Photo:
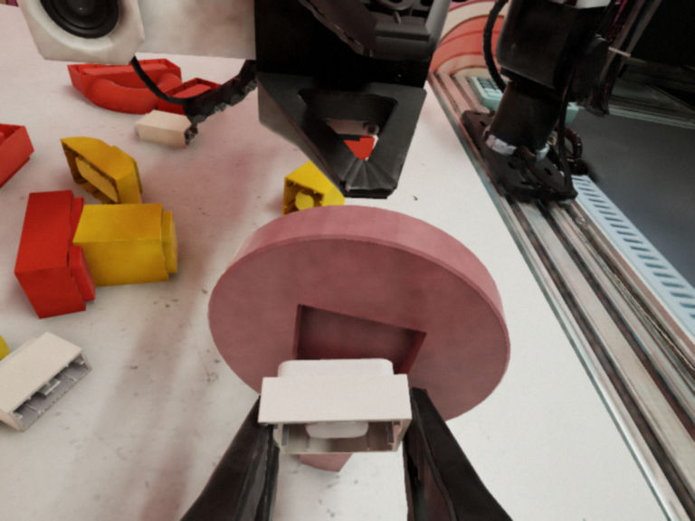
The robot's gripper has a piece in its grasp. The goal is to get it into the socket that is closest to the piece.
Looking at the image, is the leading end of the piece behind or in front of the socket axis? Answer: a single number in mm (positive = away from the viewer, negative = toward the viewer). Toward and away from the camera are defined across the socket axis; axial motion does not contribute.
0.3
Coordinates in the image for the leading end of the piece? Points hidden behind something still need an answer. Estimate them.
(336, 380)
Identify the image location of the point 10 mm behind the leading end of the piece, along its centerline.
(336, 420)
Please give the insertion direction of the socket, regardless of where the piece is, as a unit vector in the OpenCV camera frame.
[0.15, -0.63, 0.76]
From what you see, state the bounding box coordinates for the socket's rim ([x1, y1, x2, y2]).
[289, 303, 427, 400]
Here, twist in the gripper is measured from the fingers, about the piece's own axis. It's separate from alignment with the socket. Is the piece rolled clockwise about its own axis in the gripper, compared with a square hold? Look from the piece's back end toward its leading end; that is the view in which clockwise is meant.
no
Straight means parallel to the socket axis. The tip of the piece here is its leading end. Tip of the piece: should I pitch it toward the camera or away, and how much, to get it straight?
Away, 12°
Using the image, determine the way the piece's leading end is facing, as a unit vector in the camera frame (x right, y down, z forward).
[-0.02, -0.79, 0.61]
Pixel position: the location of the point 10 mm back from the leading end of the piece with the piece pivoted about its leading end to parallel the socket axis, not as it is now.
(329, 416)
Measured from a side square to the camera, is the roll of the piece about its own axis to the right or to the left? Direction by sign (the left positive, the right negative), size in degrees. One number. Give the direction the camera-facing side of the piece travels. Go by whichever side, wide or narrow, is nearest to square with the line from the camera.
1
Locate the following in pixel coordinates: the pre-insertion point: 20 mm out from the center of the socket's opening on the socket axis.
(339, 427)
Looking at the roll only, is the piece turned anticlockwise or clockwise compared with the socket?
anticlockwise
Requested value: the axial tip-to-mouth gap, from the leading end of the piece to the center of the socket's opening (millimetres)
7.7
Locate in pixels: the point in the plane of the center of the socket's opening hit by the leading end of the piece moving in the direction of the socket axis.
(341, 355)
